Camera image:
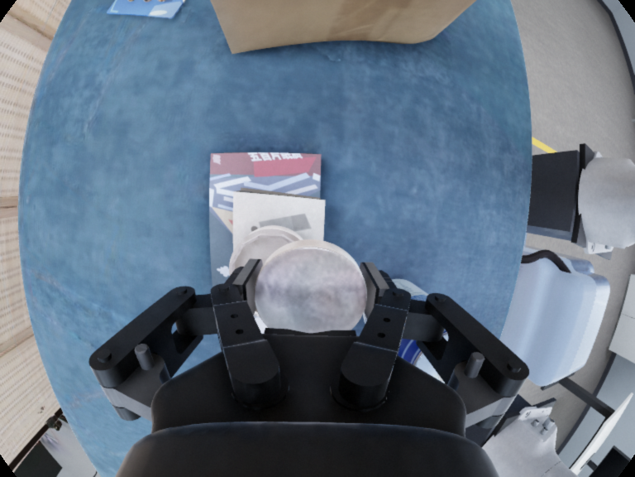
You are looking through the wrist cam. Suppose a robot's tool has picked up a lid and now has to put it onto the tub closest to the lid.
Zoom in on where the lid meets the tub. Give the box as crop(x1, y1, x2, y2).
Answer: crop(200, 110, 460, 370)
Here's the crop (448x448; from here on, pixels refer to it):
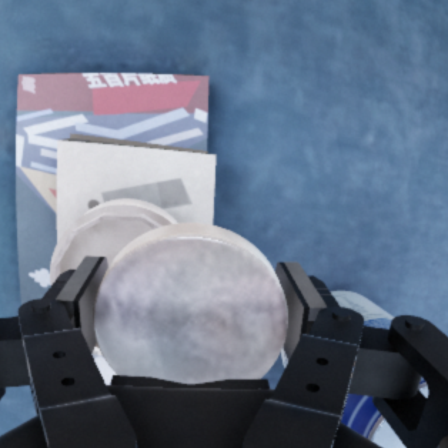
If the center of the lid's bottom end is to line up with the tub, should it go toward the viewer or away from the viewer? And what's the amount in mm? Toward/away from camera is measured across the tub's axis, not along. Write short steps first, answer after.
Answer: Leading end at [190, 309], tub at [121, 287]
Gap along the axis ≈ 18.5 mm
Pushed straight on, it lands at [186, 292]
Its miss has a component of 5.2 px away from the viewer
Scale that way ≈ 2.7 px/mm
Offset = 5.2 / 2.7 = 1.9 mm
Answer: 1.9 mm toward
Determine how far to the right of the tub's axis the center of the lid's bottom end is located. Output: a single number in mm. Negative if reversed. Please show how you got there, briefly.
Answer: Leading end at [190, 309], tub at [121, 287]
Gap along the axis ≈ 18.5 mm
Pushed straight on, it lands at [186, 292]
Its miss has a component of 65.5 px to the right
Scale that way ≈ 2.82 px/mm
Offset = 65.5 / 2.82 = 23.2 mm
Answer: +23.2
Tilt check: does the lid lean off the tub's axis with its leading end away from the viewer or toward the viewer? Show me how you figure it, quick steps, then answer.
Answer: If it were straight, the lid would be seen about 20° from end-on
It's seen about 27° from end-on
Its tail end leans 27 - 20 = 7° away from the viewer, so its leading end points toward the viewer
Answer: toward
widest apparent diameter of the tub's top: 146 px
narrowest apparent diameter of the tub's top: 137 px
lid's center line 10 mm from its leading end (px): [190, 324]
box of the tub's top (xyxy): [50, 215, 193, 353]
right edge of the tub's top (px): [194, 287]
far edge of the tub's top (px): [123, 354]
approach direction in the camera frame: [-0.10, -0.14, 0.98]
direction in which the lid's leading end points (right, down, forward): [-0.01, -0.28, 0.96]
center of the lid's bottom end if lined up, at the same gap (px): [117, 303]
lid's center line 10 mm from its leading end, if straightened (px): [193, 320]
